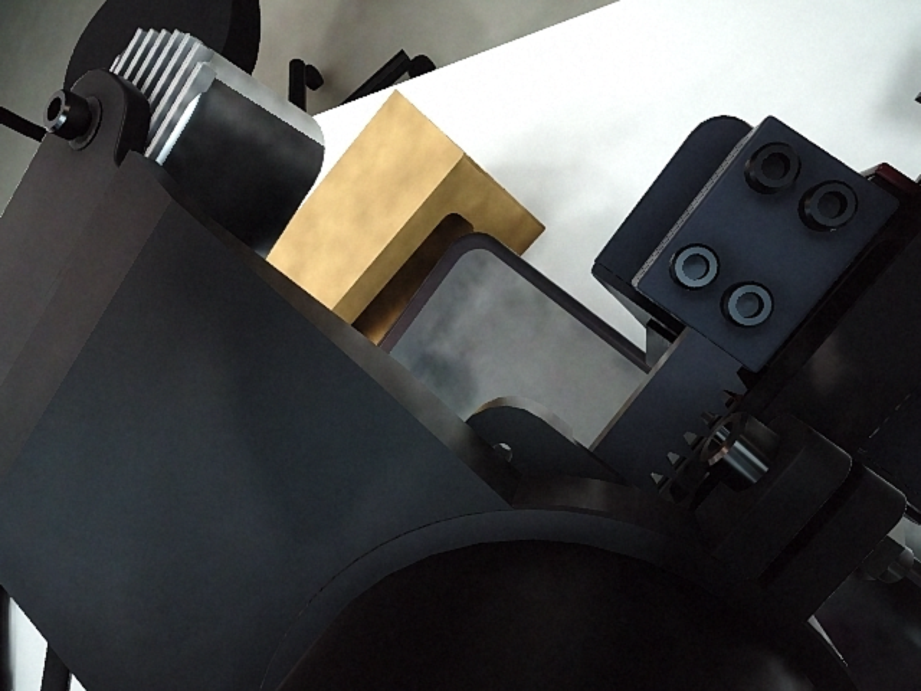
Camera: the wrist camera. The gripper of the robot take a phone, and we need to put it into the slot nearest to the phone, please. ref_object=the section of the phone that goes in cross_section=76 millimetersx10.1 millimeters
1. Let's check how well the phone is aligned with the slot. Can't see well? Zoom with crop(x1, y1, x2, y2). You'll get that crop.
crop(180, 120, 550, 490)
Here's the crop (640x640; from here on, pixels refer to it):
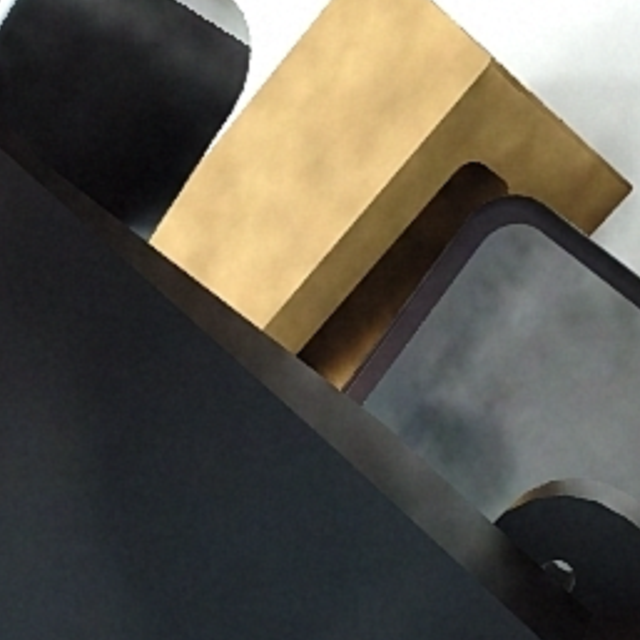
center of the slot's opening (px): (349, 338)
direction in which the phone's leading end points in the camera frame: [-0.65, -0.59, 0.47]
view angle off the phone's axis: 56°
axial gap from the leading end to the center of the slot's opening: 7.5 mm
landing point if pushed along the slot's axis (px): (365, 321)
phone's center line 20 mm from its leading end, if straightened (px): (437, 419)
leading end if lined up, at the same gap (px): (367, 363)
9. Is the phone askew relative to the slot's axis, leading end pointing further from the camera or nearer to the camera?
nearer
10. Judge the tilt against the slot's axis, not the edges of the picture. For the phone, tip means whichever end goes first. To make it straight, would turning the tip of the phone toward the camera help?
No
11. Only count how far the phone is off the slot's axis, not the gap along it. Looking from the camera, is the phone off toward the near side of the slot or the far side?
Near side
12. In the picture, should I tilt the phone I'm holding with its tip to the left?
No
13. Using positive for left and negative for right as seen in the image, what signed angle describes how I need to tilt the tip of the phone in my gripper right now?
-9°
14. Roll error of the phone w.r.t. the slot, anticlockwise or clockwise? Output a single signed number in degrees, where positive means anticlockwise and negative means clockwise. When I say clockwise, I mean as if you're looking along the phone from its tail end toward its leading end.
0
